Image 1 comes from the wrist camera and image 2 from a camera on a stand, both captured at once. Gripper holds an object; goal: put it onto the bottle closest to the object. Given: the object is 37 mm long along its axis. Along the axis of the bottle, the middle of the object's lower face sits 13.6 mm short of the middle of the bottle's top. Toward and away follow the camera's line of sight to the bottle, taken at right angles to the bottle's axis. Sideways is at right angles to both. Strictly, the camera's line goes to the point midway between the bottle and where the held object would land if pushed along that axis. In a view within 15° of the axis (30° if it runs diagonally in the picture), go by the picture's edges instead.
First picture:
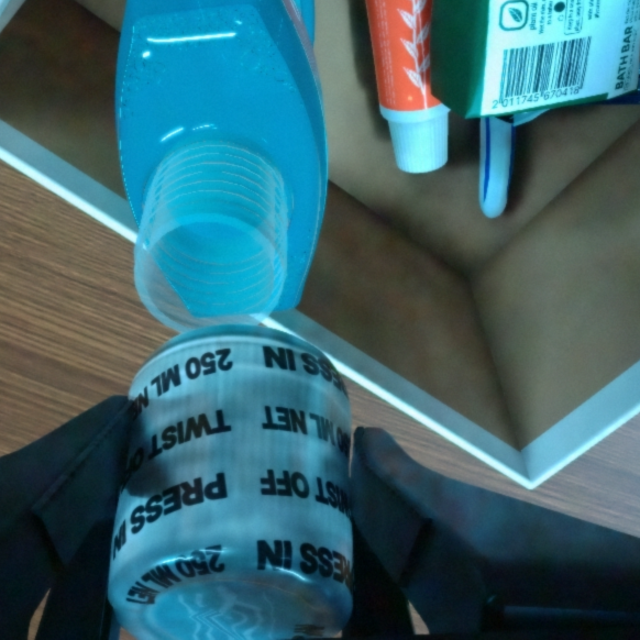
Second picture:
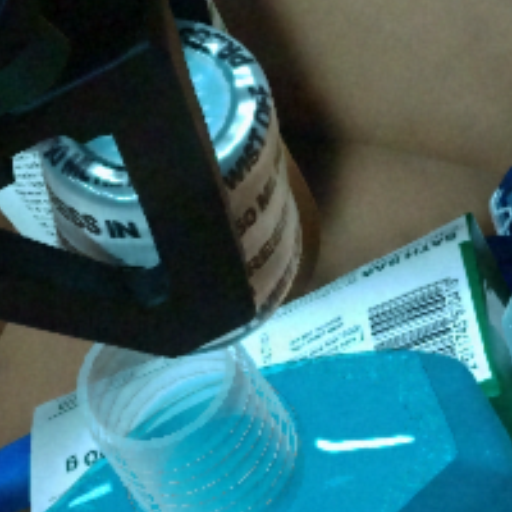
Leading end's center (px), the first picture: (239, 386)
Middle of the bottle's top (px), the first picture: (208, 278)
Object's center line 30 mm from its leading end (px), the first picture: (232, 571)
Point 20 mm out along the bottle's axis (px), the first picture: (199, 357)
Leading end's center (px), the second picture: (185, 268)
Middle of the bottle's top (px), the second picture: (155, 375)
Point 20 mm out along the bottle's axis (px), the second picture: (103, 300)
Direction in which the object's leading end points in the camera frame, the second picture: [0.12, 0.58, 0.81]
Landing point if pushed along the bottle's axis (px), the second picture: (219, 319)
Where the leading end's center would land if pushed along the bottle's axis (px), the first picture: (242, 332)
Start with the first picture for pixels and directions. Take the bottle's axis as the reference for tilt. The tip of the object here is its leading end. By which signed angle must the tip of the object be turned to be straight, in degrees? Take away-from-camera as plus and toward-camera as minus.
+13.4°
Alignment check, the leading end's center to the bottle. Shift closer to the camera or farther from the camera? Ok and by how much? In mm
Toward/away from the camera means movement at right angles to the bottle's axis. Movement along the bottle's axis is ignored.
Closer, 10 mm
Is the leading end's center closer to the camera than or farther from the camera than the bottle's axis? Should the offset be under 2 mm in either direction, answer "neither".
Farther
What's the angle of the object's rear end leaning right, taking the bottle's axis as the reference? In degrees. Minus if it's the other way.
1.1
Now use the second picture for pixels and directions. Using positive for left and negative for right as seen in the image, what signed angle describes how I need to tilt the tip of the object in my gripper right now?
-12.9°
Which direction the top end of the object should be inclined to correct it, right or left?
It should be inclined to the left.
